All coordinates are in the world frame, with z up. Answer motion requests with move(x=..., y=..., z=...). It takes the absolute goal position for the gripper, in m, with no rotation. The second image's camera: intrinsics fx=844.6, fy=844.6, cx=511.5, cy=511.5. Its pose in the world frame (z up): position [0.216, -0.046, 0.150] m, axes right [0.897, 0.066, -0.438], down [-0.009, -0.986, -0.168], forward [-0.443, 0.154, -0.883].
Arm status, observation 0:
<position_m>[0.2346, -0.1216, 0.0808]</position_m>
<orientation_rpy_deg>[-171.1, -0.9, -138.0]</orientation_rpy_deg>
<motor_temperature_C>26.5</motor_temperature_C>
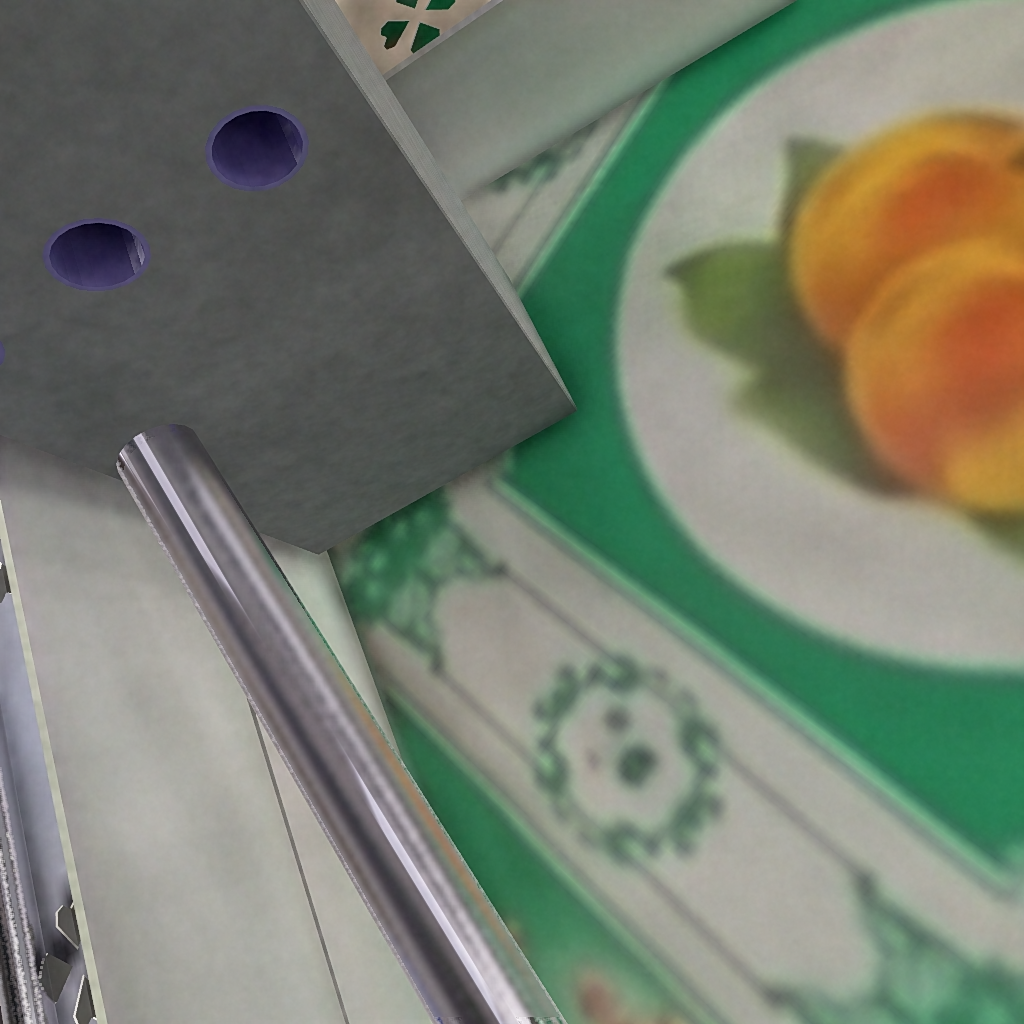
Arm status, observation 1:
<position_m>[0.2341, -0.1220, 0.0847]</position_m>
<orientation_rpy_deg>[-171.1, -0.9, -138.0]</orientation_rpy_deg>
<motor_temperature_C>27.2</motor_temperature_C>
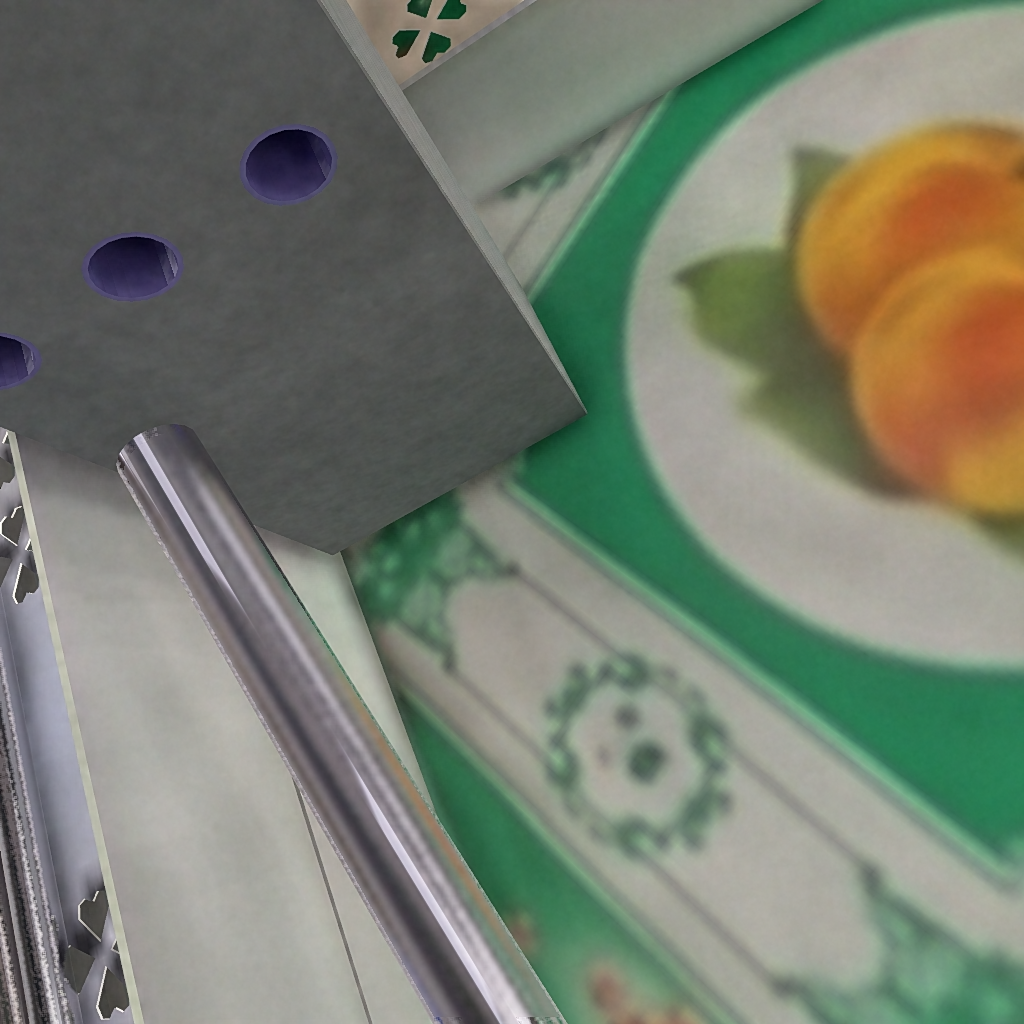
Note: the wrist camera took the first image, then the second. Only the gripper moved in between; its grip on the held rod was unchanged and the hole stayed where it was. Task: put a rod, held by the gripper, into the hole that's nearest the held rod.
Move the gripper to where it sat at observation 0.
move(x=0.2346, y=-0.1216, z=0.0808)
